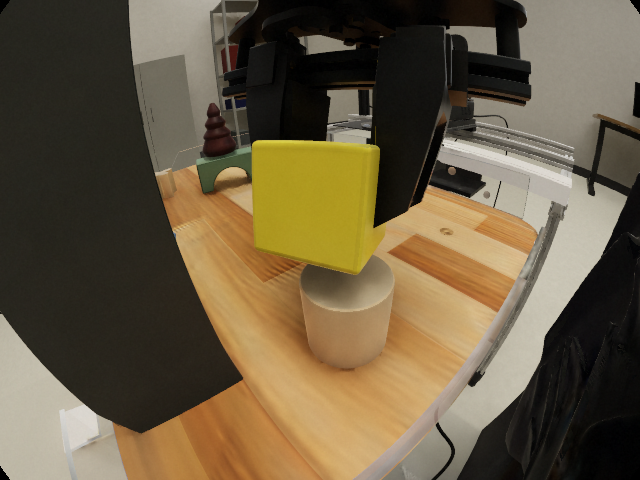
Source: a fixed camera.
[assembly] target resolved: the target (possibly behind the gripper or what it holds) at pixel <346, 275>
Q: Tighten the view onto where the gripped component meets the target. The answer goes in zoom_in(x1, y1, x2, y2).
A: zoom_in(210, 40, 480, 310)
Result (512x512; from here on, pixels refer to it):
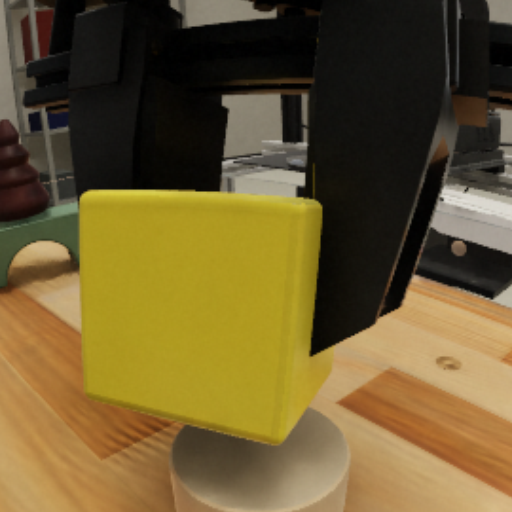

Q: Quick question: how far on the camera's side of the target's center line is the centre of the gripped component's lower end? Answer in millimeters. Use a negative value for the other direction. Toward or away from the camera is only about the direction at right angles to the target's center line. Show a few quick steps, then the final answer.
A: Leading end at (218, 387), target at (259, 446)
Gap along the axis ≈ 9.4 mm
Pushed straight on, it lands at (221, 436)
Its miss has a component of 11.6 px farther from the camera
Scale that way ≈ 3.92 px/mm
Offset = 11.6 / 3.92 = 3.0 mm
So: -3.0

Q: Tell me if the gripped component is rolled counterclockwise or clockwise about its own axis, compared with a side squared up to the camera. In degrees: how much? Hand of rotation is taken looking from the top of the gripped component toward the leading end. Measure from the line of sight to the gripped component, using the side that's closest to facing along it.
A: clockwise, 22°

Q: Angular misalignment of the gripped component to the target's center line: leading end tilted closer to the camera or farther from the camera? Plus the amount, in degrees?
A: closer, 11°

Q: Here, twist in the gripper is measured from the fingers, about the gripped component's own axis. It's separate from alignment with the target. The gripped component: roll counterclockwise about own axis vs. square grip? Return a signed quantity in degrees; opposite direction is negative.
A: 5

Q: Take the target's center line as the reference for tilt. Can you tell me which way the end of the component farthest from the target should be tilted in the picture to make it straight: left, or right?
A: Left

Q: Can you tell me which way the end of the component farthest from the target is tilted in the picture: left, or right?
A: Right
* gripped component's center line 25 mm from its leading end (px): (227, 219)
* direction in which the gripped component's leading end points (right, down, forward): [-0.04, 0.93, 0.36]
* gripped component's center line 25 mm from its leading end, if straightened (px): (207, 225)
